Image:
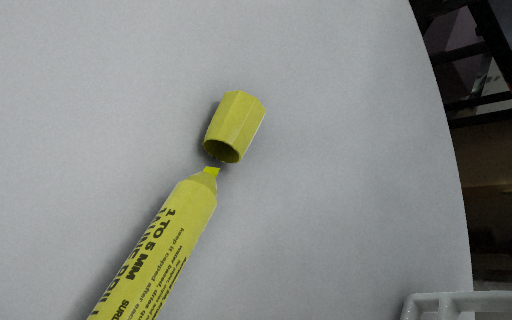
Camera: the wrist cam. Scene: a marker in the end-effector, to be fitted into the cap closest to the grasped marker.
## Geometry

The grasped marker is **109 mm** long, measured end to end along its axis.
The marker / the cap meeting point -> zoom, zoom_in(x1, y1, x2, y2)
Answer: zoom_in(140, 110, 290, 260)
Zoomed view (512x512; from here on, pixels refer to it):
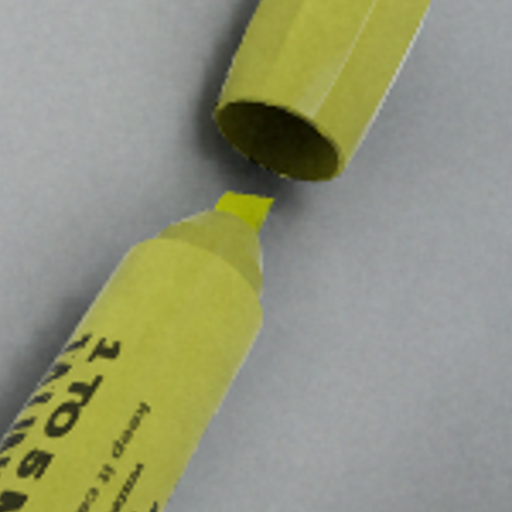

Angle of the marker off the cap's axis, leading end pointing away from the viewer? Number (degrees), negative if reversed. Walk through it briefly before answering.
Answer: If it were straight, the marker would be seen about 65° from end-on
It's seen about 50° from end-on
Its tail end leans 65 - 50 = 15° toward the viewer, so its leading end points away from the viewer
=> 15

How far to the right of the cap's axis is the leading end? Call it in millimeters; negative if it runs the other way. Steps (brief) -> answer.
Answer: Leading end at [257, 194], cap at [278, 141]
Gap along the axis ≈ 7.2 mm
Pushed straight in, it lands at [283, 141]
Its miss has a component of 5.2 px to the right
Scale that way ≈ 8.99 px/mm
Offset = 5.2 / 8.99 = 0.6 mm
=> 0.6

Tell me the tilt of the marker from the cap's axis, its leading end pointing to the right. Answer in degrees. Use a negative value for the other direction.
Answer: 3
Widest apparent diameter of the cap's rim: 132 px
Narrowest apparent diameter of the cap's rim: 60 px
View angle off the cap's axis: 63°
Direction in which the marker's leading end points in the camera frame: [0.34, -0.65, 0.67]
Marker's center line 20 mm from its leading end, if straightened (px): [180, 349]
